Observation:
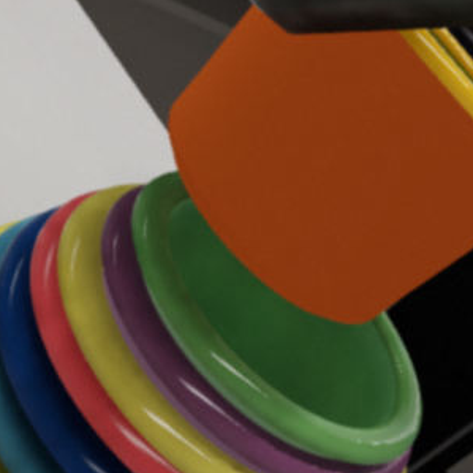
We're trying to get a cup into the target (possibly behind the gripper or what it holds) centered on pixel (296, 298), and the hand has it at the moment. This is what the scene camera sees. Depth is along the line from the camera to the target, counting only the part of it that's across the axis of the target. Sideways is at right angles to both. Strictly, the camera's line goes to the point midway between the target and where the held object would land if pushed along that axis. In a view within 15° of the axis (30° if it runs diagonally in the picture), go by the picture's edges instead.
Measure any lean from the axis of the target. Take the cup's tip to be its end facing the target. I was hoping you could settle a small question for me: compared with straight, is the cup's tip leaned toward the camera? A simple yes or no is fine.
Yes
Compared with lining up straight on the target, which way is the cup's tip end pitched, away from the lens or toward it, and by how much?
Toward the lens, 2°
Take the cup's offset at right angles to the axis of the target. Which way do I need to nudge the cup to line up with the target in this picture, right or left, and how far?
Right, 11 mm
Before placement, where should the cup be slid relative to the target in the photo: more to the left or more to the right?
It should be slid more to the right.
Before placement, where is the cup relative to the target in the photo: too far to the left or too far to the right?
It's too far to the left.
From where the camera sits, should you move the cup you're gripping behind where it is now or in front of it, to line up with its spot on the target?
In front
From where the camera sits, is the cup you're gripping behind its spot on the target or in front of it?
Behind
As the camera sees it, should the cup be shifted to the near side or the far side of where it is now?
the near side
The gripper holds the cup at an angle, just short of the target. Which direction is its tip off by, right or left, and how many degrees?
Left, 4 degrees
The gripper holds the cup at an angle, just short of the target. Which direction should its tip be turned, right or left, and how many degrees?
Right, 4 degrees
